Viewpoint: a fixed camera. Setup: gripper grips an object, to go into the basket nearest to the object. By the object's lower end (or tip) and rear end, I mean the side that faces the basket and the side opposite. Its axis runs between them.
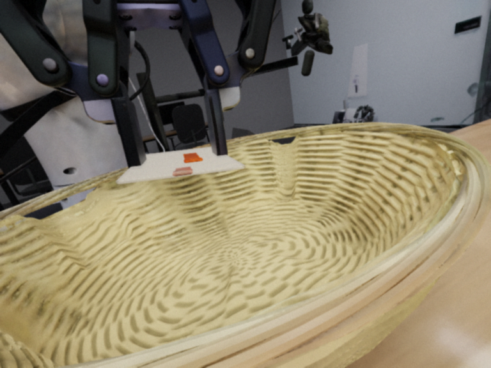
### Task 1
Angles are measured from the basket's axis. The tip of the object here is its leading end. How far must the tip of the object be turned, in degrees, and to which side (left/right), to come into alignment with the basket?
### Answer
7.2 degrees, right
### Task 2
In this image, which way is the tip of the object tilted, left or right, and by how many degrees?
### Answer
Left, 7.2 degrees
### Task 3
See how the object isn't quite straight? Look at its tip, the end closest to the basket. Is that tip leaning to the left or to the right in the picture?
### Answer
Left
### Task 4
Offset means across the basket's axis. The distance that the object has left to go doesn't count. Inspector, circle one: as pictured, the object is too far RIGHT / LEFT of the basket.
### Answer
Left
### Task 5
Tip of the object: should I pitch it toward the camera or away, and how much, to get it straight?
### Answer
Away, 3.1°
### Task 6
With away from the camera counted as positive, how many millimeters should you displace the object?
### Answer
-24.4 mm
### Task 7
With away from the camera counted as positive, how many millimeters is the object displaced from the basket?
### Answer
24.4 mm
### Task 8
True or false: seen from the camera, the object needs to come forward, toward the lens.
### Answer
True
